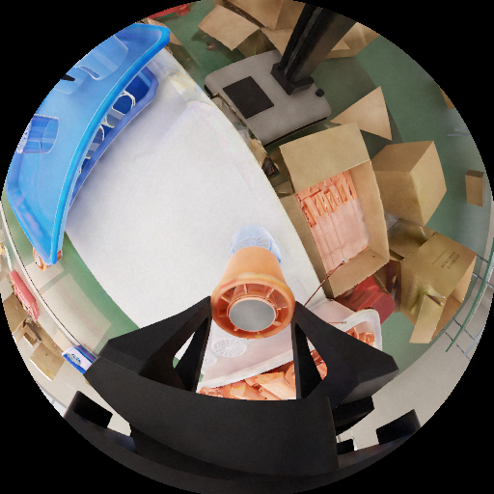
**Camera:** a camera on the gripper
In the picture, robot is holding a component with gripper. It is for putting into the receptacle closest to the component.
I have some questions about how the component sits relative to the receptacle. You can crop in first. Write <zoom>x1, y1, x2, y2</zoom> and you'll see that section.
<zoom>170, 190, 310, 330</zoom>
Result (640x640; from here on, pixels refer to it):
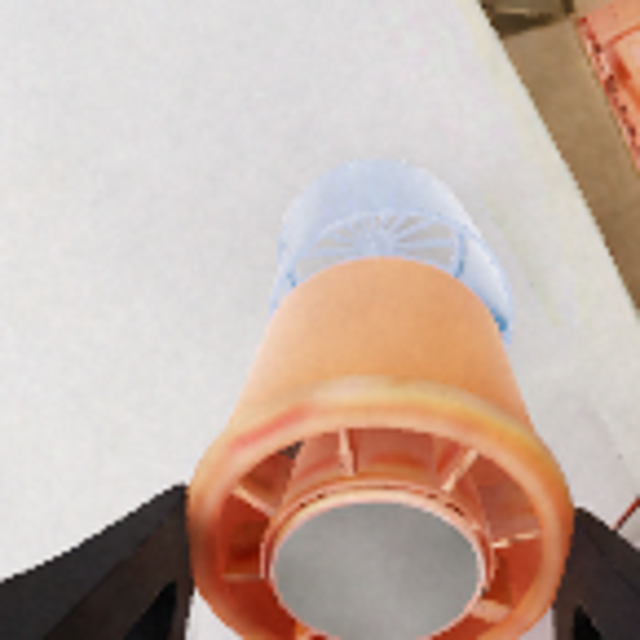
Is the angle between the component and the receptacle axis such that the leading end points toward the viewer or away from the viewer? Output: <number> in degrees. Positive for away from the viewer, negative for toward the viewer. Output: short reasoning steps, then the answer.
If it were straight, the component would be seen about 29° from end-on
It's seen about 30° from end-on
Its back end leans 30 - 29 = 1° away from the viewer, so its leading end points toward the viewer
So: -1
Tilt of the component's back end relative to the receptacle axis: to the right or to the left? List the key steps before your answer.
Leading end at (382, 369)
50 mm back along its center line: (378, 536)
If it were straight, that would be at (411, 529)
The difference has a component of 33.6 px to the left
At about 6.8 px/mm, that's 33.6 / 6.8 = 4.9 mm
Its back end leans asin(4.9 / 50) = 6° that way, so its leading end points to the right
So: left
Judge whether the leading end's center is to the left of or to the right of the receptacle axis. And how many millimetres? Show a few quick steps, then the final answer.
Leading end at (382, 369), receptacle at (392, 328)
Gap along the axis ≈ 19.8 mm
Pushed straight in, it lands at (374, 327)
Its miss has a component of 17.2 px to the left
Scale that way ≈ 4.46 px/mm
Offset = 17.2 / 4.46 = 3.9 mm
So: left, 3.9 mm
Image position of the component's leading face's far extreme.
(402, 466)
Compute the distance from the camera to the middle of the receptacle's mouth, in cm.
17.8 cm
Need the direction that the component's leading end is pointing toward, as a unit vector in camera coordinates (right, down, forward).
[0.04, -0.38, 0.93]
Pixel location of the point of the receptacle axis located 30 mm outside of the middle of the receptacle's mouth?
(407, 395)
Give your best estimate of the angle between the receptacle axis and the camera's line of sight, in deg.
26°
